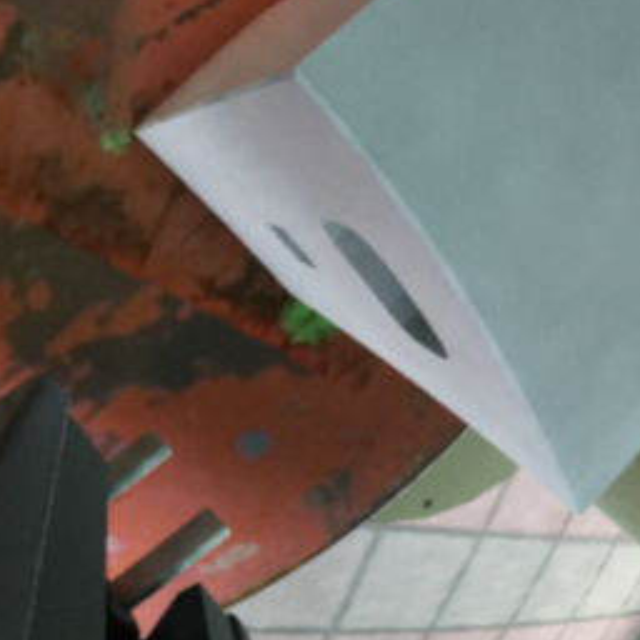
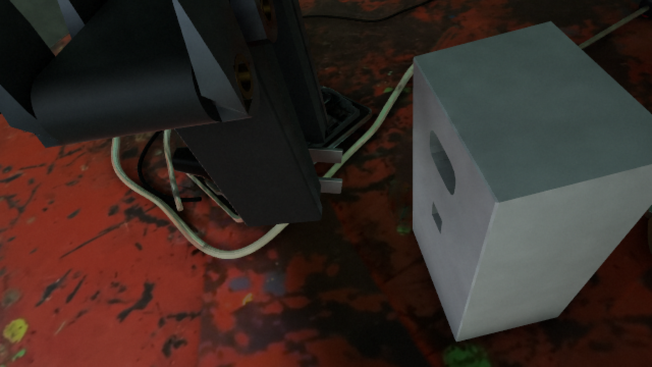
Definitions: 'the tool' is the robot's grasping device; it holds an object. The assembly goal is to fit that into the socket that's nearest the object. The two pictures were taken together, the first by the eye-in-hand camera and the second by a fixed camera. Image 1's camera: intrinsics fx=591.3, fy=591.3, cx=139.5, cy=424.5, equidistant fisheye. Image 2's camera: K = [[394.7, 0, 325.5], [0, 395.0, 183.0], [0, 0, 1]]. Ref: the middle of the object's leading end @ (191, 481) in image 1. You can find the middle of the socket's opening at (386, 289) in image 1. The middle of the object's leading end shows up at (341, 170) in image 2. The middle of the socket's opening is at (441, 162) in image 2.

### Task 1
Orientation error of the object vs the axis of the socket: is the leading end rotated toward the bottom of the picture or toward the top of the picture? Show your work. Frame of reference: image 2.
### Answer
Leading end at (341, 170)
50 mm back along its center line: (188, 160)
If it were straight, that would be at (194, 208)
The difference has a component of 48.1 px toward the top of the picture
At about 3.06 px/mm, that's 48.1 / 3.06 = 15.7 mm
Its back end leans asin(15.7 / 50) = 18° that way, so its leading end points toward the bottom of the picture
Final answer: Down
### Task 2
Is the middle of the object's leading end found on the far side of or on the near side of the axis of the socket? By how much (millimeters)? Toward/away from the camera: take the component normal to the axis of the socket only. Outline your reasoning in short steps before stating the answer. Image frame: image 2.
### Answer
Image 2: leading end at (341, 170), socket at (441, 162)
Image 1: leading end at (191, 481), socket at (386, 289)
Let g be the gap along the axis, d the offset away from image 2's camera, and s the offset downward in image 2
s ≈ -5.3 mm
In image 2 it looks 31.0 mm out along the axis: 0.96 g + 0.27 d + 0.01 s = 31.0
In image 1 it looks 0.5 mm across the axis (down is positive): -0.93 d + 0.36 s = 0.5
Solving: g = 33.1 mm, d = -2.6 mm
Final answer: Near side, 2.6 mm
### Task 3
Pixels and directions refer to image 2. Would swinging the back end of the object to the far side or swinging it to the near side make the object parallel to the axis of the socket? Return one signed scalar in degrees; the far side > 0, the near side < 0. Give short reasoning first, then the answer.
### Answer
If it were straight, the object would be seen about 88° from end-on
It's seen about 86° from end-on
Its back end leans 88 - 86 = 2° to the near side, so its leading end points to the far side
Final answer: +2
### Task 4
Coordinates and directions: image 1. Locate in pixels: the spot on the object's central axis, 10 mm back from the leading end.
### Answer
(124, 533)
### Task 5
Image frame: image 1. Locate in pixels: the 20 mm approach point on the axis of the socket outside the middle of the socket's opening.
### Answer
(271, 401)
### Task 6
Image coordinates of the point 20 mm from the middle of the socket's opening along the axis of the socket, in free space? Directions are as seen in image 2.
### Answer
(383, 177)
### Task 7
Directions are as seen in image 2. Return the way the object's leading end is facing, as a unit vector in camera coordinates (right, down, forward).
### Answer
[1.00, 0.07, 0.02]
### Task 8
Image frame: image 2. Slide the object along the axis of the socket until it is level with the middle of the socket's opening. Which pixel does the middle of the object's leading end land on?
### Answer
(439, 145)
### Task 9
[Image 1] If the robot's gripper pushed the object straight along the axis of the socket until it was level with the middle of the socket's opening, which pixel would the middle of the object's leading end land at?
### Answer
(396, 285)
